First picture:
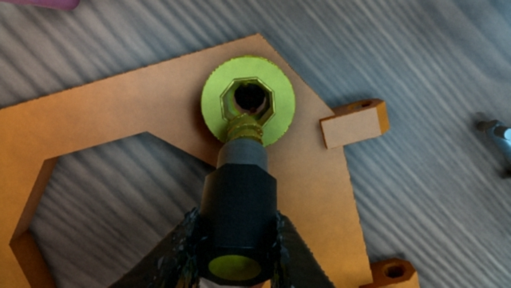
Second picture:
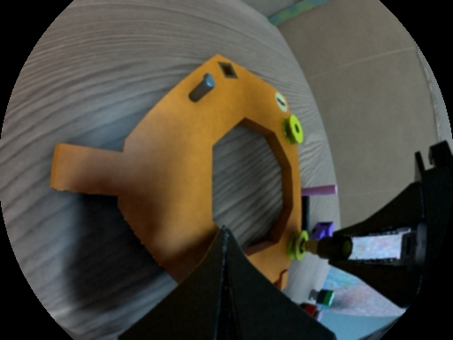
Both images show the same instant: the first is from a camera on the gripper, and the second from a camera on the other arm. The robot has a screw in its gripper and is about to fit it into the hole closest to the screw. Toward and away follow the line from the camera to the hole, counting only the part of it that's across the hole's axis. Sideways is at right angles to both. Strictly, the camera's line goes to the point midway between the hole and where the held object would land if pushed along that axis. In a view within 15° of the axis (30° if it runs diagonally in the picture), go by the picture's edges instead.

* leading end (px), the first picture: (246, 124)
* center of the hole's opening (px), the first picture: (247, 105)
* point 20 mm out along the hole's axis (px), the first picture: (246, 115)
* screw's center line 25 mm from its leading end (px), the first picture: (241, 179)
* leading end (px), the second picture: (305, 245)
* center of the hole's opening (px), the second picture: (302, 245)
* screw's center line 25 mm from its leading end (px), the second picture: (322, 247)
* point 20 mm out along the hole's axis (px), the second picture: (320, 247)
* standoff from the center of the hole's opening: 4.6 mm
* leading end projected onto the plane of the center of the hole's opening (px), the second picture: (301, 245)
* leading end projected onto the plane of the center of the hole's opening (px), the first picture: (246, 121)

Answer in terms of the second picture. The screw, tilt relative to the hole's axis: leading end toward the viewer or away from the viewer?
away

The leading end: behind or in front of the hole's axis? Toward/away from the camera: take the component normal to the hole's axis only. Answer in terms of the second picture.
in front

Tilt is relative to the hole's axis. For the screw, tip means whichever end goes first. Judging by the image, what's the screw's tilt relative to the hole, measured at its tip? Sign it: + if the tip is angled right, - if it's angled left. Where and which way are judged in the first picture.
2°

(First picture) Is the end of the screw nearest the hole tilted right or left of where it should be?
right
